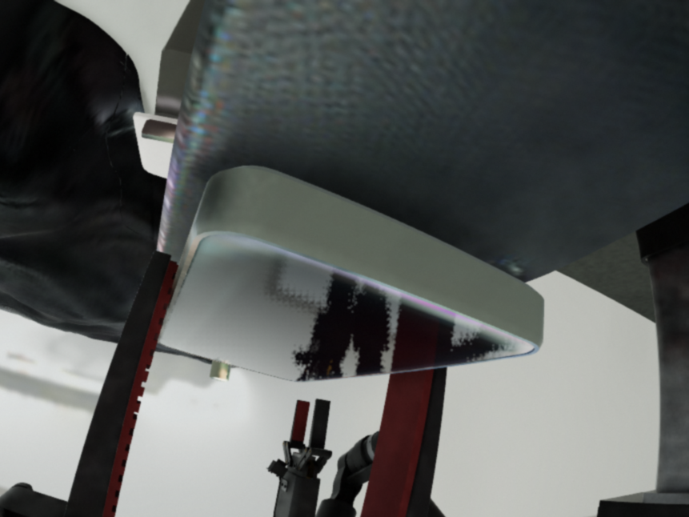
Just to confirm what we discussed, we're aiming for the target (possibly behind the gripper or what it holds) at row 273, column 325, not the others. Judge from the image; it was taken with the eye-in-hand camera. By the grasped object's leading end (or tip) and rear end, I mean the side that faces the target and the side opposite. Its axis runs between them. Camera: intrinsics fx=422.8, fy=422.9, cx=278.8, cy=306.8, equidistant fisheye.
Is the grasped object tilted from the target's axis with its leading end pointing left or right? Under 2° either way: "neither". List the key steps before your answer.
Leading end at (285, 311)
10 mm back along its center line: (279, 338)
If it were straight, that would be at (281, 338)
The difference has a component of 2.0 px left
At about 2.89 px/mm, that's 2.0 / 2.89 = 0.7 mm
Its rear end leans asin(0.7 / 10) = 4° that way, so its leading end points right
Answer: right

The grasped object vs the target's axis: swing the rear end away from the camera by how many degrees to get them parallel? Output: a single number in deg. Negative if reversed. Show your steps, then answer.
If it were straight, the grasped object would be seen about 74° from end-on
It's seen about 74° from end-on
Its rear end leans 74 - 74 = 0°
Answer: 0

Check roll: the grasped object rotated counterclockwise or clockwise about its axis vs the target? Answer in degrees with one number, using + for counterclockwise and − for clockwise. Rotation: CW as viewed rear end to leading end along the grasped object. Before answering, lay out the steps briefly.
Across its leading end, its midline runs from (177, 277) to (379, 340)
Matched to the target, that would run from (177, 278) to (380, 340)
So it's rolled about 1° clockwise
Answer: -1

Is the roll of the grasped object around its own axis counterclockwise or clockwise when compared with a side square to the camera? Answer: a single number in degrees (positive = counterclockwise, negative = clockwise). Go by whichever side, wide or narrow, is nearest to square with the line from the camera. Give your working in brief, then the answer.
Across its leading end, its midline runs from (177, 277) to (379, 340)
Square to the camera, that would run from (179, 287) to (392, 335)
So it's rolled about 16° clockwise
Answer: -16

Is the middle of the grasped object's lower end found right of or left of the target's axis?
left

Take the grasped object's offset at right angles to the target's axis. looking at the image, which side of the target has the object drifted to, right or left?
left
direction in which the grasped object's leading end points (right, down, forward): [0.22, -0.94, 0.27]
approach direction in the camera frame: [0.15, -0.95, 0.29]
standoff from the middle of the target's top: 16.4 mm
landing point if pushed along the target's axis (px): (292, 268)
